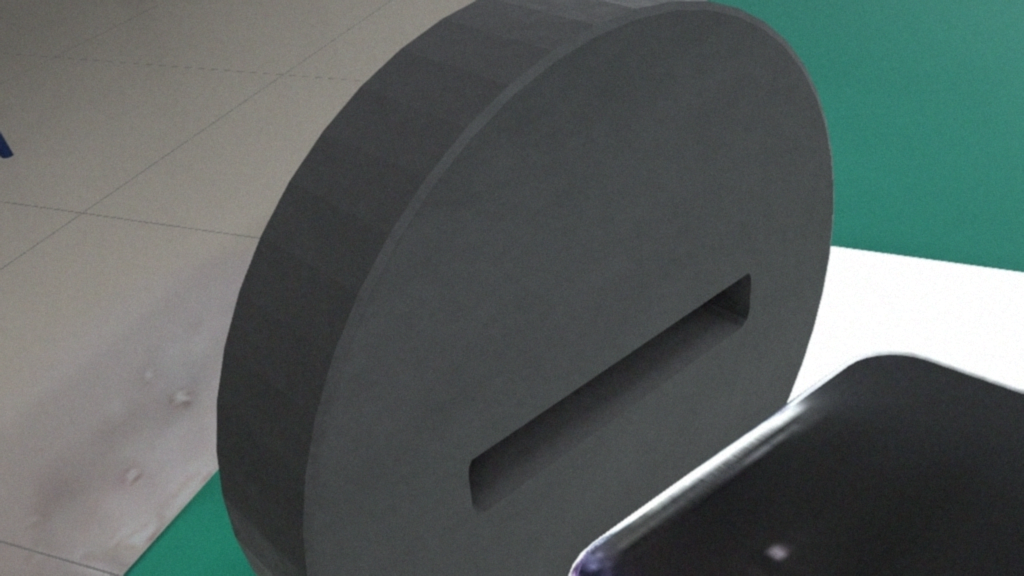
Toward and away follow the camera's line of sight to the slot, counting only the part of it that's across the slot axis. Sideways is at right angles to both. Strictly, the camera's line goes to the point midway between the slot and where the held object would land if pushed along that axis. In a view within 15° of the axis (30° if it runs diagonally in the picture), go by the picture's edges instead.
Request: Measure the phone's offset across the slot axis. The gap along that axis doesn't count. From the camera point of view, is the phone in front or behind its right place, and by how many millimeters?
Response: In front, 18.4 mm
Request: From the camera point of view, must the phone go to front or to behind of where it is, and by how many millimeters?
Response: To behind, 18.4 mm
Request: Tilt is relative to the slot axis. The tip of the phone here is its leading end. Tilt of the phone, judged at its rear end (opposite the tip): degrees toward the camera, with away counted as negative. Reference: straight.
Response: 8°
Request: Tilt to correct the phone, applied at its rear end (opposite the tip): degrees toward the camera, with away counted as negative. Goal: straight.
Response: -8°
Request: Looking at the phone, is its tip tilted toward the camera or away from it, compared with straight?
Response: away
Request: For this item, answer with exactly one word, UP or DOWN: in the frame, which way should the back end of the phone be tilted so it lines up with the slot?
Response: DOWN
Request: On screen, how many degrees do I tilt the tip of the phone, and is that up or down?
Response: 2°, up
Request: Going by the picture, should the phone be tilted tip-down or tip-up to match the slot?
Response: tip-up
